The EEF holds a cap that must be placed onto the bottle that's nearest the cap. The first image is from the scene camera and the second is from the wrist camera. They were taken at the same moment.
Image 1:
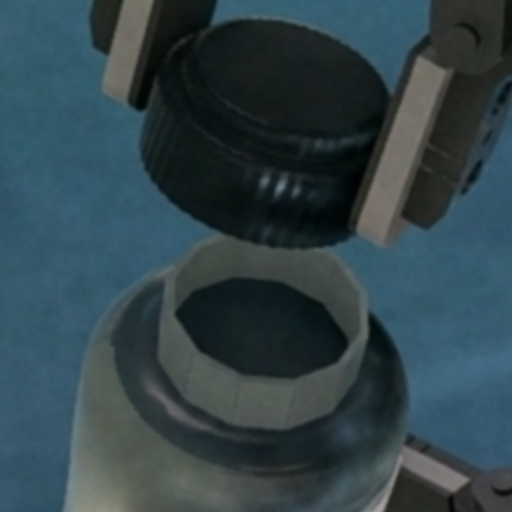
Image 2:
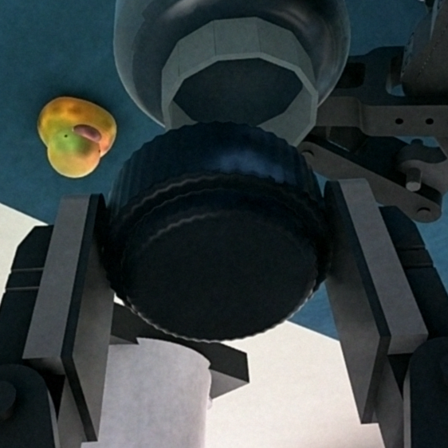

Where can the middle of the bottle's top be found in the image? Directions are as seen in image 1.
(267, 303)
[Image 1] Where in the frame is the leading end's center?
(260, 171)
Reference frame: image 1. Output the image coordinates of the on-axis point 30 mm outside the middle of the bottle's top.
(294, 185)
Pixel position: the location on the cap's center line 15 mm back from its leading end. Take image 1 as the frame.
(282, 98)
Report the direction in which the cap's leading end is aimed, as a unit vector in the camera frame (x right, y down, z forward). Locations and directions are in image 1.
[-0.27, 0.79, 0.55]
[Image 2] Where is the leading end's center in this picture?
(214, 208)
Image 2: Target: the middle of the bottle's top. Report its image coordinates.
(239, 115)
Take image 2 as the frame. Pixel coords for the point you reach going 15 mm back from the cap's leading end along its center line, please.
(218, 263)
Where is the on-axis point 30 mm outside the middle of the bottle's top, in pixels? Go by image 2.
(251, 221)
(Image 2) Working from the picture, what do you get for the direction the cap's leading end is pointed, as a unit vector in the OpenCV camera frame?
[-0.05, -0.63, 0.77]
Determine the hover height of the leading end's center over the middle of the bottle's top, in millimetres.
27.4
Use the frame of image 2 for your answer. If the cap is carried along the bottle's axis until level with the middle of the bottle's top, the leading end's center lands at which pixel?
(208, 112)
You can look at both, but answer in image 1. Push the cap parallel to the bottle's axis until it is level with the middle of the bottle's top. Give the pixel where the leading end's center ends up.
(237, 278)
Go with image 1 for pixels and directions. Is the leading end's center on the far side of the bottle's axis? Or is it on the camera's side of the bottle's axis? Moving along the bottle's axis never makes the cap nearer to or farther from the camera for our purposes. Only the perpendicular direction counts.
far side
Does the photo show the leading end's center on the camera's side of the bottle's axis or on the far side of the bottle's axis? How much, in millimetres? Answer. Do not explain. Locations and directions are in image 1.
4.1 mm to the far side
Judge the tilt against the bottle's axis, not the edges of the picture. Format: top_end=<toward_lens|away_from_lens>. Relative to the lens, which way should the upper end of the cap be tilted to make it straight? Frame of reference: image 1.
top_end=toward_lens
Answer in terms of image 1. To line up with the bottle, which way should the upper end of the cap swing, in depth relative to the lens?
Toward the lens
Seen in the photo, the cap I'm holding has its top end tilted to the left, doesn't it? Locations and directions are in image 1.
No
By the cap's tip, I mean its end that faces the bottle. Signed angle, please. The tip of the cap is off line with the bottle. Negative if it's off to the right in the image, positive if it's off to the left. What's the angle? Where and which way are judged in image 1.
4°
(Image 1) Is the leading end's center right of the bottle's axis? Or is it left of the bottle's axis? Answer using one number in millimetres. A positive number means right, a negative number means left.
-6.0
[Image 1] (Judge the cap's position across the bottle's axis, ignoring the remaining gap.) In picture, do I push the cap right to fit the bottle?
Yes
